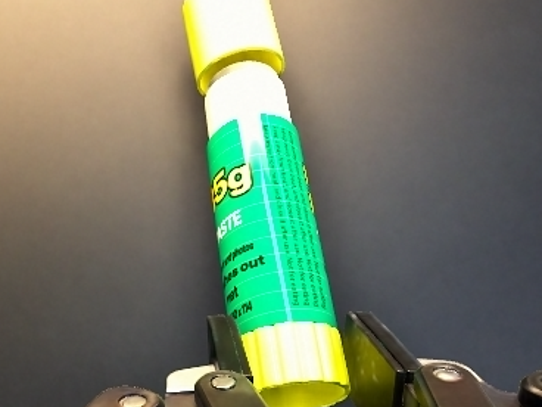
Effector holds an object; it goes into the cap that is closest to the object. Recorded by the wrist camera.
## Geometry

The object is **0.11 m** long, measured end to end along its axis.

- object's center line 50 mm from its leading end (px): (262, 211)
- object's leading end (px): (242, 88)
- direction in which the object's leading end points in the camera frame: [-0.07, -0.90, 0.43]

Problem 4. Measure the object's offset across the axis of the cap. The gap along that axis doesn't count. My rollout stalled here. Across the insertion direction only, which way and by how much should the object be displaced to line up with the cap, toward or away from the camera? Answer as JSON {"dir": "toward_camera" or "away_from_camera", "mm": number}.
{"dir": "toward_camera", "mm": 1.5}

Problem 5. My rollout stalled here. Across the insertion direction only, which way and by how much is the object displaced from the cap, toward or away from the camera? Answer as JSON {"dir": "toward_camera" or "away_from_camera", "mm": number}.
{"dir": "away_from_camera", "mm": 1.5}

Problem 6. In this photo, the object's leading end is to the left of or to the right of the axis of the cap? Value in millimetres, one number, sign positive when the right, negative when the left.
-0.2
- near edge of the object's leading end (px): (237, 61)
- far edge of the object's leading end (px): (248, 112)

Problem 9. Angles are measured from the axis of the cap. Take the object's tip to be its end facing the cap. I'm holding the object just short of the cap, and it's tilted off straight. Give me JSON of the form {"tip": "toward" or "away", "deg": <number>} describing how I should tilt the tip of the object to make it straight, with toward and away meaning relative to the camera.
{"tip": "toward", "deg": 12}

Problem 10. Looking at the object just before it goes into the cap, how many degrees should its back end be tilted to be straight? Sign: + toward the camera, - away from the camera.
-12°
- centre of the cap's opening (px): (240, 76)
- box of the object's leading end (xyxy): [206, 59, 279, 114]
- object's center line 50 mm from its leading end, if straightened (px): (273, 224)

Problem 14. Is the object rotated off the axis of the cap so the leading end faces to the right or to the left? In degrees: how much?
right, 3°
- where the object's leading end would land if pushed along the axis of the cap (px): (240, 79)
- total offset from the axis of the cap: 1.5 mm
